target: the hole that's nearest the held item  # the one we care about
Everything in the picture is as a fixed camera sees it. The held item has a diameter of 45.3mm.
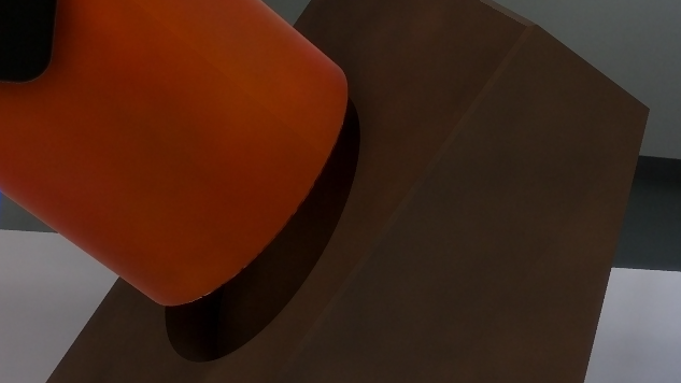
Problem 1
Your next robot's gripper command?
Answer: Swing the held item's tail end 6 deg down in the image and 2 deg toward the camera, pivoting on its leading end. Move the held item 4.1 mm down in the image and 1.7 mm toward the camera. Then push it straight in.
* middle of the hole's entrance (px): (257, 220)
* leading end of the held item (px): (244, 181)
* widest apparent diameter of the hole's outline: 310 px
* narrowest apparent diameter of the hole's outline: 132 px
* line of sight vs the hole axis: 65 deg
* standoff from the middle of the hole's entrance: 4.3 mm
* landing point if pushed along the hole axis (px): (266, 194)
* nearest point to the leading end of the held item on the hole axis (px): (234, 206)
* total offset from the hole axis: 4.4 mm
